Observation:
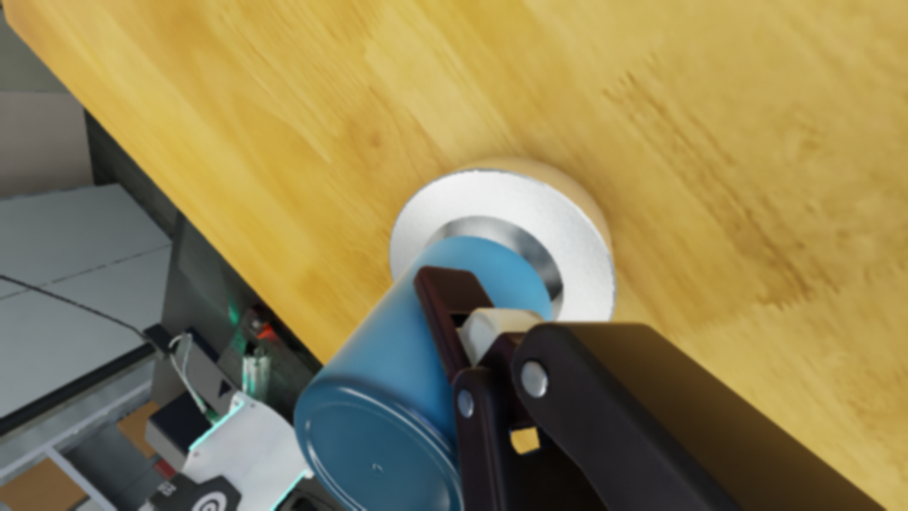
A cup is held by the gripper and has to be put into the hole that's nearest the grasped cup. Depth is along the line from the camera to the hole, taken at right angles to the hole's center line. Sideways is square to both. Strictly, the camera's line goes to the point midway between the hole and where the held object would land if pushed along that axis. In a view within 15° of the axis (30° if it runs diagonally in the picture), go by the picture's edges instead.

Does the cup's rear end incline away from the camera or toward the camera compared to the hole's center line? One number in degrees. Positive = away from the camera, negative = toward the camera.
-6

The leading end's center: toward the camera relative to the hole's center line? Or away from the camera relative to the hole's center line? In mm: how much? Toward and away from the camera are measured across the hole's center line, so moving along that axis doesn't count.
Away, 6 mm

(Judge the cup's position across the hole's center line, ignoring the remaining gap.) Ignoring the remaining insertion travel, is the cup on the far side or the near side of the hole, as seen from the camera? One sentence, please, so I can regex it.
It is on the far side.

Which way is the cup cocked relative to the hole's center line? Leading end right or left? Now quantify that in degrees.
Left, 1°

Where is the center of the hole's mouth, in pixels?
[484, 287]

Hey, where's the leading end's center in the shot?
[471, 309]

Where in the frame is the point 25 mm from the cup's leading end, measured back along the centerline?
[454, 338]

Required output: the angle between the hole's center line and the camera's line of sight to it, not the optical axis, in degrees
36°

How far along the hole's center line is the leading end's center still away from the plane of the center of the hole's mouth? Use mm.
14 mm

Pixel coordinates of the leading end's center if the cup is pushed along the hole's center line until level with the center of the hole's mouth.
[480, 294]

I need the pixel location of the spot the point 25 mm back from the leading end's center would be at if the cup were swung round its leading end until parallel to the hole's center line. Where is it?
[451, 341]
